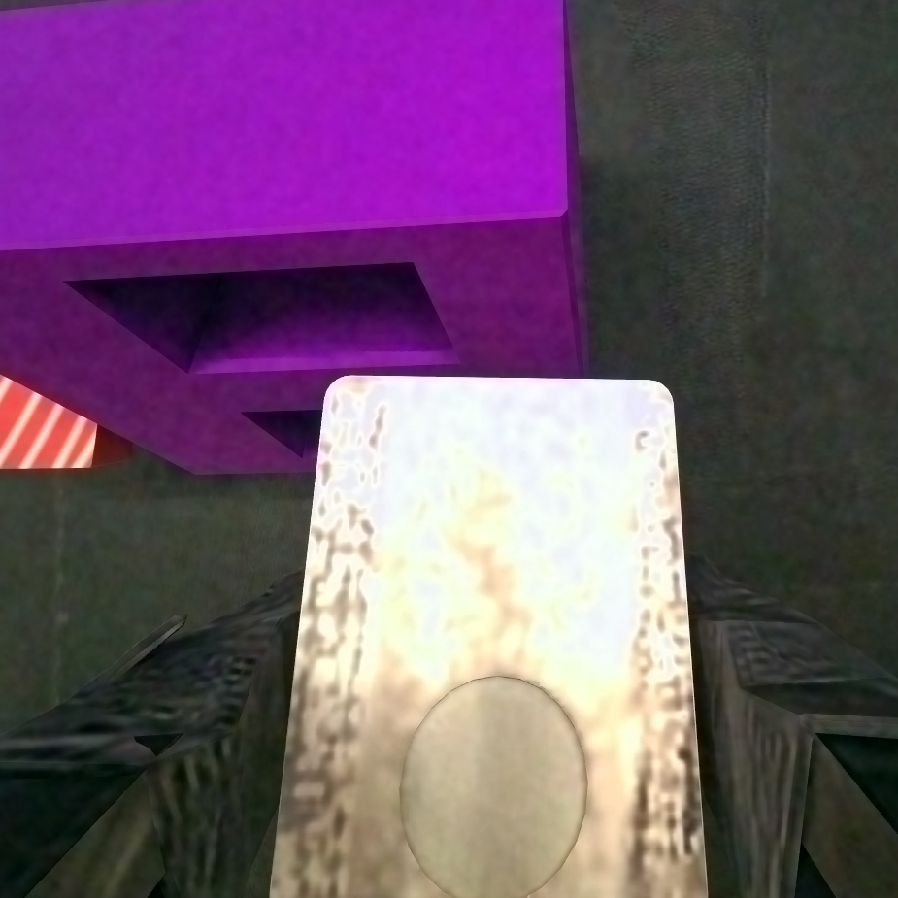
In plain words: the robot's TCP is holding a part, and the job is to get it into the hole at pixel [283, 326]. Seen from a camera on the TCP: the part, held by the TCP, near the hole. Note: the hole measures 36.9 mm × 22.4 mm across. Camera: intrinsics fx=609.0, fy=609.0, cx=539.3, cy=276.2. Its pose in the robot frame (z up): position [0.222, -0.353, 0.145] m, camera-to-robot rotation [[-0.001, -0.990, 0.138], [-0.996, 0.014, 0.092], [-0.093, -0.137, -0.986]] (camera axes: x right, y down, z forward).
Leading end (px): (501, 392)
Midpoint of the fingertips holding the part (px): (500, 581)
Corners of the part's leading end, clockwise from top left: (328, 374), (670, 379), (629, 405), (371, 402)
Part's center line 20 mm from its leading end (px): (497, 573)
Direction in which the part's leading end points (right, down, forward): [0.01, -0.95, 0.33]
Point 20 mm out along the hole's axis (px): (232, 507)
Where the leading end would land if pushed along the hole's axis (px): (503, 359)
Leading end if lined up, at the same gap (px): (273, 361)
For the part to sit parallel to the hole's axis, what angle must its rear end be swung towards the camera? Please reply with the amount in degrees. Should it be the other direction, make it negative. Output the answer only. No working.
15
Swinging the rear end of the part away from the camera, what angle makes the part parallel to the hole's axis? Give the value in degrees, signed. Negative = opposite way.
-15
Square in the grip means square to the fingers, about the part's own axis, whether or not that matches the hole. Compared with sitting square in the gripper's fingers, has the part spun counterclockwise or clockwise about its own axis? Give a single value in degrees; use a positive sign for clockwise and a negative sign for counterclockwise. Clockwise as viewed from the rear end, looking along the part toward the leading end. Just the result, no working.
1
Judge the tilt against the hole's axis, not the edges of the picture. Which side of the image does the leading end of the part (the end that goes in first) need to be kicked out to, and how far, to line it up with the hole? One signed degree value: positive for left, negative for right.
-4°
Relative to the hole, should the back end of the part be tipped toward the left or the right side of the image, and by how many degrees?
Toward the left side, 4 degrees
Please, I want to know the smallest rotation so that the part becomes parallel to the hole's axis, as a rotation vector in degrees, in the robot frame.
[0, 15, 1]
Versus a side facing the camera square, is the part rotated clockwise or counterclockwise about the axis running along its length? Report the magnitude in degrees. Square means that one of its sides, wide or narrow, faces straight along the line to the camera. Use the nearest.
0 deg
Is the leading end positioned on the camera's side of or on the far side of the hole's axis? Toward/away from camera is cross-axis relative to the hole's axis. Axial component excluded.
Far side
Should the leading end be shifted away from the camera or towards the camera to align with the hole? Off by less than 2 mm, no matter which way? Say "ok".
ok
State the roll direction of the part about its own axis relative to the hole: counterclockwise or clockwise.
Clockwise
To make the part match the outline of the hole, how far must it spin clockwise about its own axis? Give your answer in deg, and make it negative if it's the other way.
-10
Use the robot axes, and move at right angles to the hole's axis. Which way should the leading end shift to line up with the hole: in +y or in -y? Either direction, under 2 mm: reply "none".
+y
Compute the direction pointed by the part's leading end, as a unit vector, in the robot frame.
[0.98, 0.01, -0.19]
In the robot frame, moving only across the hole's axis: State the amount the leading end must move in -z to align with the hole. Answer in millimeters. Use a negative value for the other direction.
-9.4
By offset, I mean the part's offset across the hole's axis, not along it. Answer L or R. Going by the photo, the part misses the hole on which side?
R
